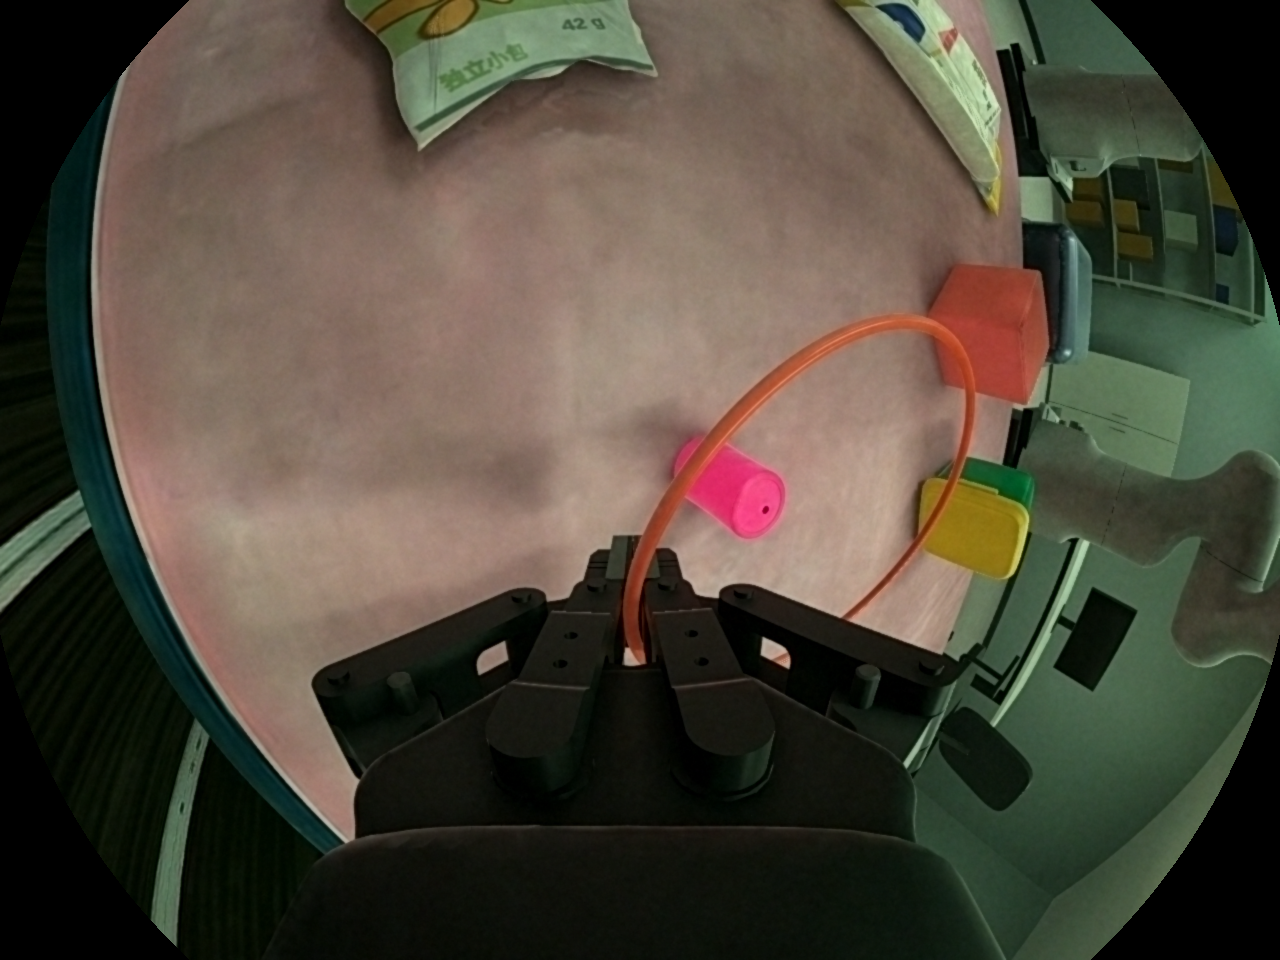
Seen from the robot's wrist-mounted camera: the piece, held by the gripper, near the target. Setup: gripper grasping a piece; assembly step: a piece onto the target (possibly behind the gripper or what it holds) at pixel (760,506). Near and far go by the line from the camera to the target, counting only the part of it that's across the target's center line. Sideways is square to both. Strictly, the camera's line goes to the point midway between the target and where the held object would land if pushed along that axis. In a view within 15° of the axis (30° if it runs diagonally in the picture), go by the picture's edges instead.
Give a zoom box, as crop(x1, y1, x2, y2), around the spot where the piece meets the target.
crop(470, 10, 1200, 740)
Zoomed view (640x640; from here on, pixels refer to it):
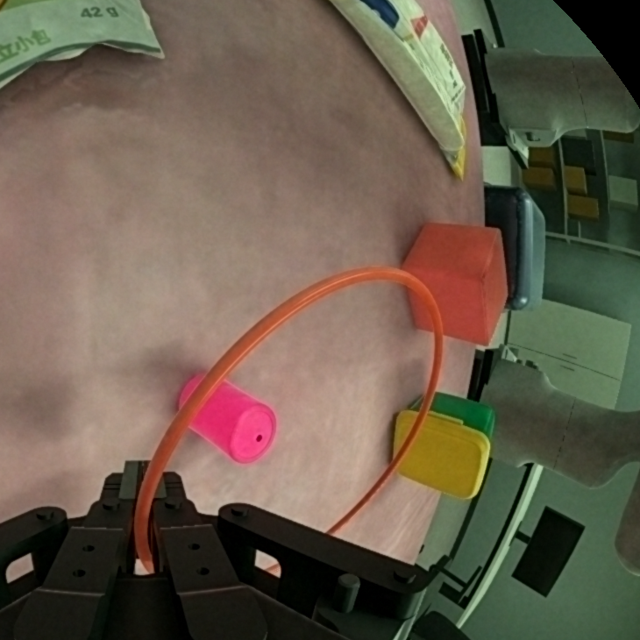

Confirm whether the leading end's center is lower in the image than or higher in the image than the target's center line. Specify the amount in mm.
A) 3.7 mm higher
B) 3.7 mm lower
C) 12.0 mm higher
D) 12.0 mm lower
A

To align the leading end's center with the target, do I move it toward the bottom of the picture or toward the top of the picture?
down

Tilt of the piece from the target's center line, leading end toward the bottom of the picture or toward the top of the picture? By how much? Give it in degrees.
up, 14°

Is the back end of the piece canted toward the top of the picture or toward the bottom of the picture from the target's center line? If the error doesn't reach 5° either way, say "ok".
down

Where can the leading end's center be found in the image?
[318, 459]

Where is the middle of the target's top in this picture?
[254, 435]

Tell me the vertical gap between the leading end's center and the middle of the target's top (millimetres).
35.9 mm

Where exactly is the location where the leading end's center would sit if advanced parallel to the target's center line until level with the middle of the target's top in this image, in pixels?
[256, 426]
